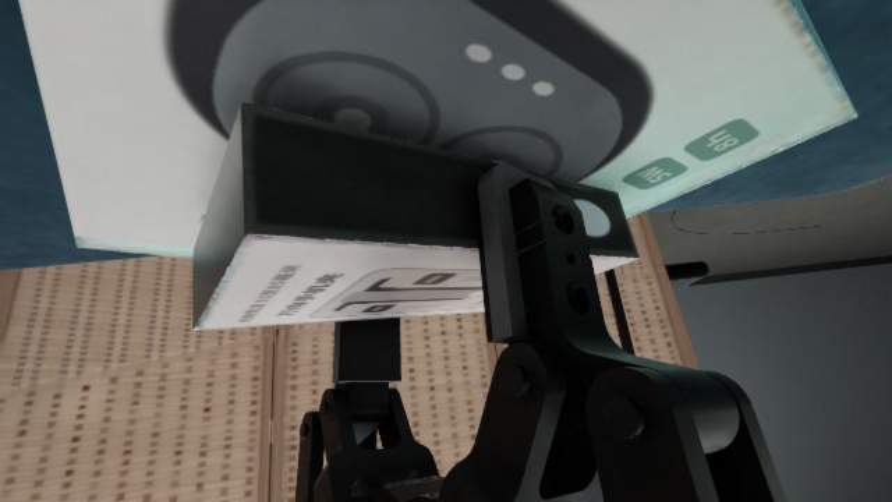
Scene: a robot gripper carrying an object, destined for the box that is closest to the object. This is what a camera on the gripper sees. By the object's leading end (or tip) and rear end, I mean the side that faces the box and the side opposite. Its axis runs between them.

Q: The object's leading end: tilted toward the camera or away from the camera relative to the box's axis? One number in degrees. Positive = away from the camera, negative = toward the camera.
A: -2

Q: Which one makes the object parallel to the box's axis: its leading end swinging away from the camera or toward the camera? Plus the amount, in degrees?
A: away, 2°

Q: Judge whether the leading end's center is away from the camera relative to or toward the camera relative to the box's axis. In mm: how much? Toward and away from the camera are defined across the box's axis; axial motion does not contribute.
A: away, 9.1 mm

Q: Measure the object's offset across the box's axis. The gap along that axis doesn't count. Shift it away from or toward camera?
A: Toward

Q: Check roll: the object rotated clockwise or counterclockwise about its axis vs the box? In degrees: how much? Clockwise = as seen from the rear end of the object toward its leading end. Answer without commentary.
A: 0°

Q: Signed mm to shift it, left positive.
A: -5.1 mm

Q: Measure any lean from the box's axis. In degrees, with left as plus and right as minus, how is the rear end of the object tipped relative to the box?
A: -4°

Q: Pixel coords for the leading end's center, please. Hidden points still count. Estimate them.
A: (418, 220)

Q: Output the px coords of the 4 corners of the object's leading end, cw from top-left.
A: (242, 99), (620, 191), (479, 261), (188, 251)

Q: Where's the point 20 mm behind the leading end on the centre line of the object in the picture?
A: (429, 283)

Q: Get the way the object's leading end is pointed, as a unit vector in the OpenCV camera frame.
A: [-0.18, -0.94, 0.29]

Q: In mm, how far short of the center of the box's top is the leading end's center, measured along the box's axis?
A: 5.6 mm

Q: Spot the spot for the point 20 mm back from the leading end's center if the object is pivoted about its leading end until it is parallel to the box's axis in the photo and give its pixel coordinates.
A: (424, 283)

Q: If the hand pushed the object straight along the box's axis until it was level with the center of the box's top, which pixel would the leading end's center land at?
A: (416, 203)
